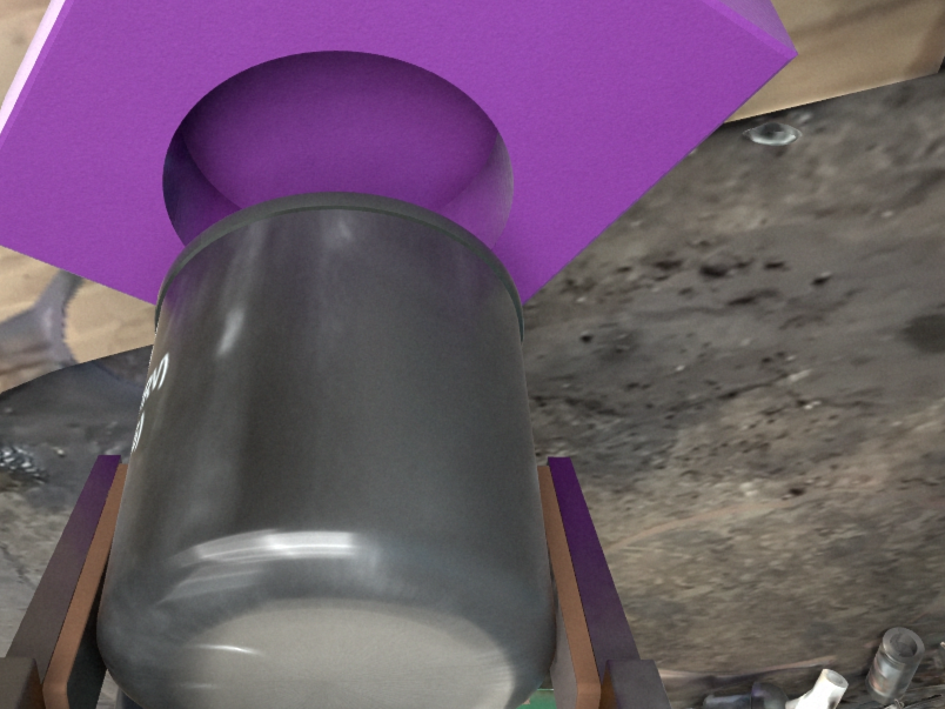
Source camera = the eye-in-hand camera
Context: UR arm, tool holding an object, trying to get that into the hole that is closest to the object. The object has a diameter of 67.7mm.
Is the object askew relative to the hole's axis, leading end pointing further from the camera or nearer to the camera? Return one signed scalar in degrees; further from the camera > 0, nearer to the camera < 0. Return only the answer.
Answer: +1
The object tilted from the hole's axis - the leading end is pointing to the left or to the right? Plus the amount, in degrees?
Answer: Right, 1°
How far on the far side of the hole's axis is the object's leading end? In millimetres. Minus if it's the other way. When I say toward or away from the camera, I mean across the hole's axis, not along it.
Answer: +8
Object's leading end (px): [340, 324]
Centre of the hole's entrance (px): [339, 199]
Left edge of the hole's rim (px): [163, 196]
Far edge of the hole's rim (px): [337, 315]
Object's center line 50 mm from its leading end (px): [331, 563]
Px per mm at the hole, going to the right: 5.0
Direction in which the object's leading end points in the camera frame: [0.00, -0.71, 0.71]
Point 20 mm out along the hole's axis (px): [337, 270]
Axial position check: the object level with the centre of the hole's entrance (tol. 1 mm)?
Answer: No
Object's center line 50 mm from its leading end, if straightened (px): [337, 567]
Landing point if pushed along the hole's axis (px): [341, 228]
